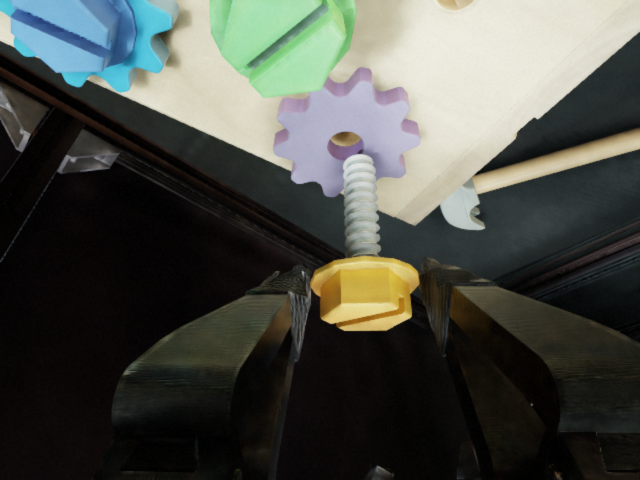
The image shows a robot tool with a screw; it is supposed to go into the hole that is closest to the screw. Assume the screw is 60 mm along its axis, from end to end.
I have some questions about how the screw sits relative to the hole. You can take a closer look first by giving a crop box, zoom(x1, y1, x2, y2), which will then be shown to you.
zoom(240, 100, 440, 300)
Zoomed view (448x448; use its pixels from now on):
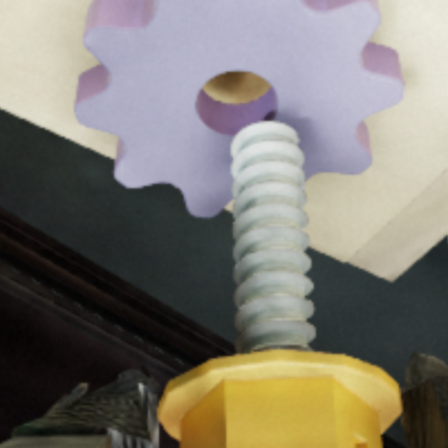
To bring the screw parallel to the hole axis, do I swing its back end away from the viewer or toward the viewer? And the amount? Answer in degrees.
10° toward
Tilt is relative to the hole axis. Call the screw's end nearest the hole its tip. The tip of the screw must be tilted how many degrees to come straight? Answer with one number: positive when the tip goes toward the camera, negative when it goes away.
-10°
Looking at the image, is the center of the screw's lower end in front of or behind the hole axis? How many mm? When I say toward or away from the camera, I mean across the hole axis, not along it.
4 mm behind
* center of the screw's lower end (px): [264, 140]
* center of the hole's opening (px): [236, 105]
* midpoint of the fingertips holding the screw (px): [275, 379]
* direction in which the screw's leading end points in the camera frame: [0.01, -0.87, 0.49]
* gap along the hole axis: 5 mm
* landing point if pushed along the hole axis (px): [263, 121]
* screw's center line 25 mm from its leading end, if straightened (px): [269, 252]
